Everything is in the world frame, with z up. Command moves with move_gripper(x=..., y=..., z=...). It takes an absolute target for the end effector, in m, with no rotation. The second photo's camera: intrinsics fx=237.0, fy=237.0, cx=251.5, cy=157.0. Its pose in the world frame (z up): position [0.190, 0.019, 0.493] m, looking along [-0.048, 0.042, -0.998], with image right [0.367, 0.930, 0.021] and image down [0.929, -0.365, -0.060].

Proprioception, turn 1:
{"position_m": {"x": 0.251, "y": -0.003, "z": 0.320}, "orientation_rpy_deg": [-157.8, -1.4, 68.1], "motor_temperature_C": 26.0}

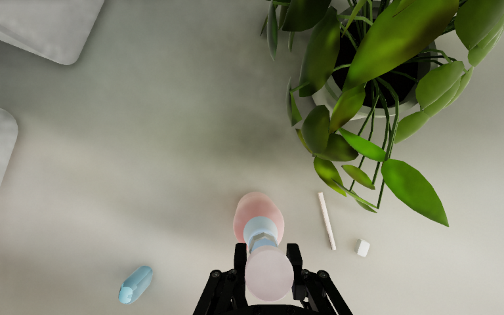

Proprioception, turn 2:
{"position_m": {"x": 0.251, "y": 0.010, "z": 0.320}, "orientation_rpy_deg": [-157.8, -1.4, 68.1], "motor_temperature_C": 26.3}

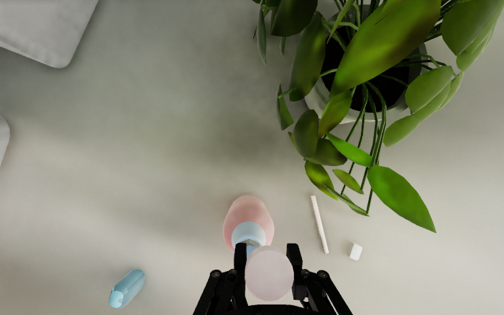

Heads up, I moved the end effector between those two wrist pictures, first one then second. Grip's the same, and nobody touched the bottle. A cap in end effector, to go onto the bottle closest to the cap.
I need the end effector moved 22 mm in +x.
move_gripper(x=0.273, y=0.010, z=0.320)

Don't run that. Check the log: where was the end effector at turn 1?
{"x": 0.251, "y": -0.003, "z": 0.320}

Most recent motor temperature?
26.3 C
